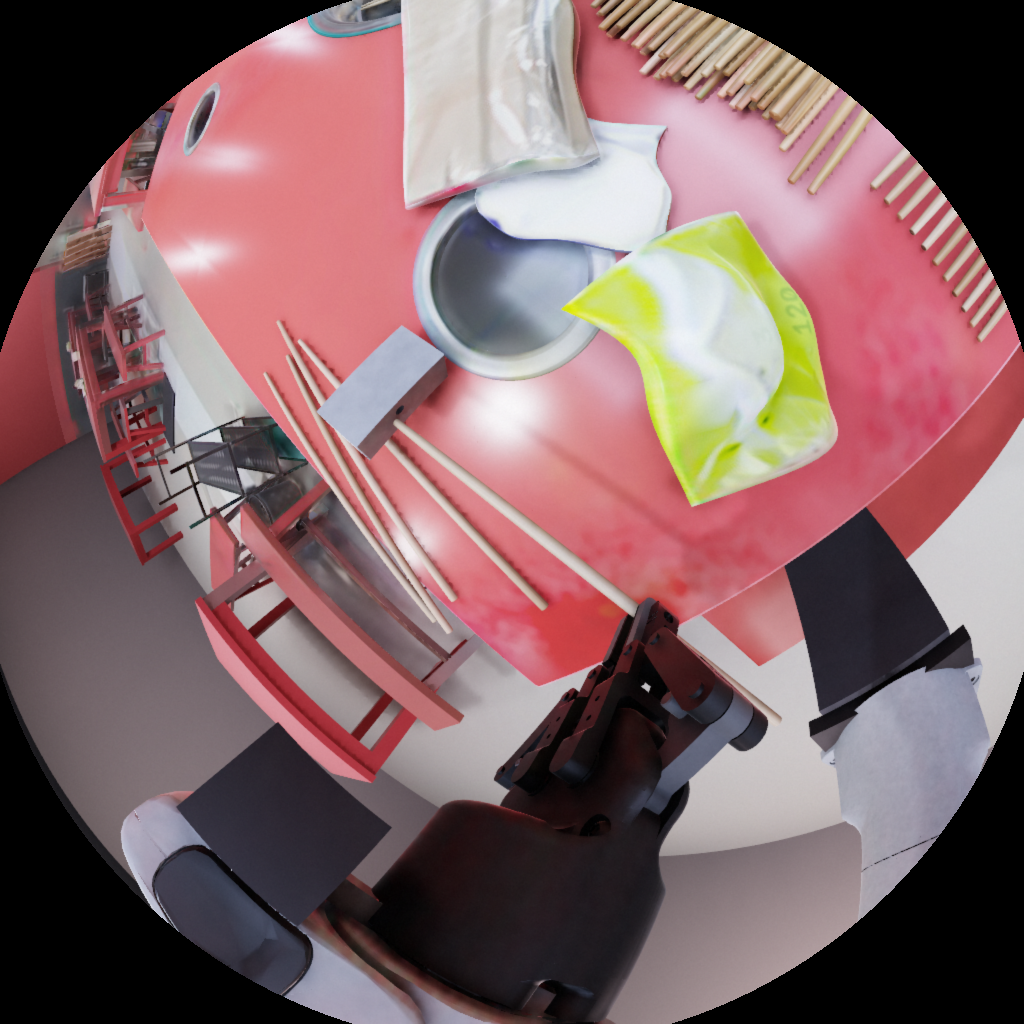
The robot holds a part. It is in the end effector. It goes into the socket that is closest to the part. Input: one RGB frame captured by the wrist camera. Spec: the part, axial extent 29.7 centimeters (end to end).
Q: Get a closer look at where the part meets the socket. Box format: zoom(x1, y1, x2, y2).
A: zoom(360, 360, 460, 460)
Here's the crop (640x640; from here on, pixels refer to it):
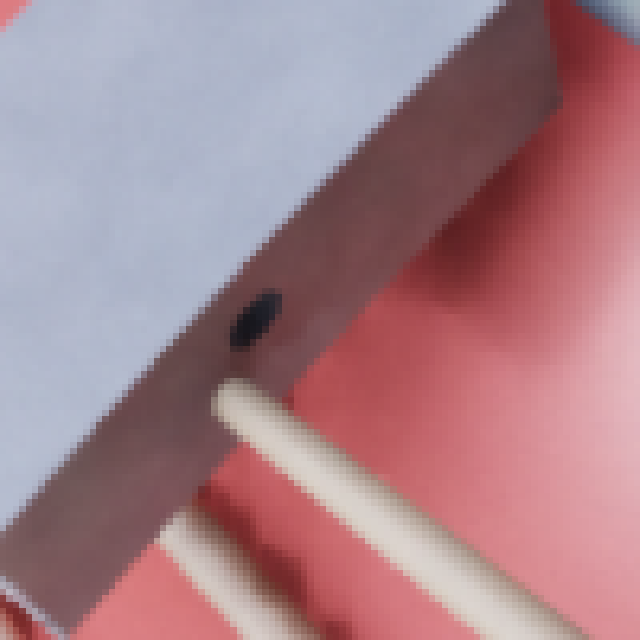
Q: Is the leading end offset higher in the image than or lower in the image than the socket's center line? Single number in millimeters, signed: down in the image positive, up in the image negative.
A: 6.7
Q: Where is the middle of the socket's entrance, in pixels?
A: (255, 320)
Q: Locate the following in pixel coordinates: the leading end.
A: (226, 393)
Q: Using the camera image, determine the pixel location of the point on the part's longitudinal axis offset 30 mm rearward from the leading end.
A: (467, 583)
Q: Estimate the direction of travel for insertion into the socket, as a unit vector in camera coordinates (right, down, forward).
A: [-0.78, -0.63, 0.04]
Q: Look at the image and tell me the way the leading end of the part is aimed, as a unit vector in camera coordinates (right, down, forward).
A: [-0.78, -0.61, 0.12]
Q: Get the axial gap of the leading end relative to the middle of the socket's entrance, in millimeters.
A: 2.2 mm
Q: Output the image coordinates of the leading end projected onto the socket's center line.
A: (273, 334)
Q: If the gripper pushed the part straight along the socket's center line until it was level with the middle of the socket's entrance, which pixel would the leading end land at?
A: (209, 379)
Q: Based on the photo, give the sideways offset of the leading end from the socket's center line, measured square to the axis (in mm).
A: 6.7 mm
